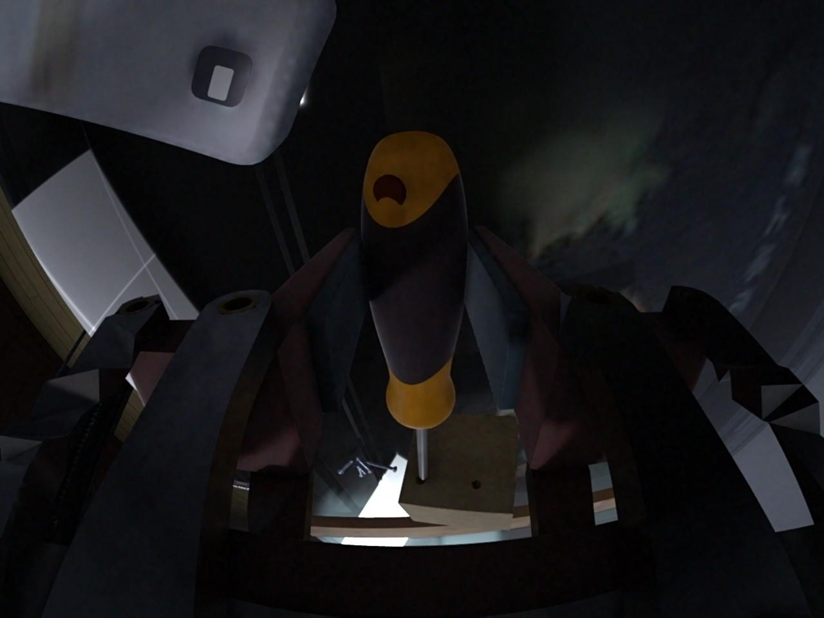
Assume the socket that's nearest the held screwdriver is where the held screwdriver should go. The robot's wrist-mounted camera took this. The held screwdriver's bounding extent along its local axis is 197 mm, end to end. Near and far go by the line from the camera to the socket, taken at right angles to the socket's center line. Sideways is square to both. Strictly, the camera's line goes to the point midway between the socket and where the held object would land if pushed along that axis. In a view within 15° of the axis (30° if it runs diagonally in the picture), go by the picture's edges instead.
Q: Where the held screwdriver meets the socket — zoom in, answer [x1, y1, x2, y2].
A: [370, 410, 470, 510]
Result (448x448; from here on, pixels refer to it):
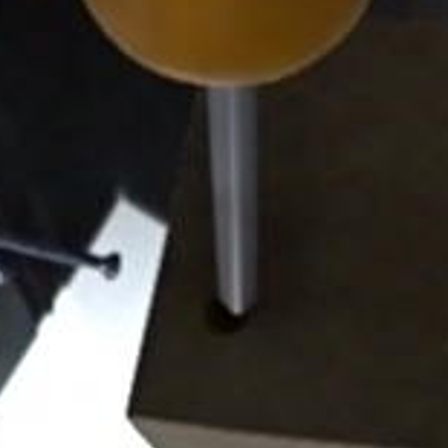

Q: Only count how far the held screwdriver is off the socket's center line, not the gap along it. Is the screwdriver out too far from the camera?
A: No

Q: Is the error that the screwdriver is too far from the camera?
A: No

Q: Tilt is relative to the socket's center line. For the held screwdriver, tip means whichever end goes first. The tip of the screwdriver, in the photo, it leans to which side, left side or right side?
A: left

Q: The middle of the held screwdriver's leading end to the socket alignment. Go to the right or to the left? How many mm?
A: 1.8 mm left

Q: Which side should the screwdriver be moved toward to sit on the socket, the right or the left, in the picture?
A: left

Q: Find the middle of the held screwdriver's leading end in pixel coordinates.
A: (239, 308)

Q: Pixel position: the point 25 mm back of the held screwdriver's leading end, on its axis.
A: (237, 238)

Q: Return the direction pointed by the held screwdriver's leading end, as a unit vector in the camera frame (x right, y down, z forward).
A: [0.03, 0.75, 0.66]

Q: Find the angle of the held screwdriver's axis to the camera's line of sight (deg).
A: 22

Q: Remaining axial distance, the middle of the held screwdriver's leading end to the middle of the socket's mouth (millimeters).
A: 1.7 mm

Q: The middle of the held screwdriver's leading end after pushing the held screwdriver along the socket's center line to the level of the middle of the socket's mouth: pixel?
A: (241, 312)
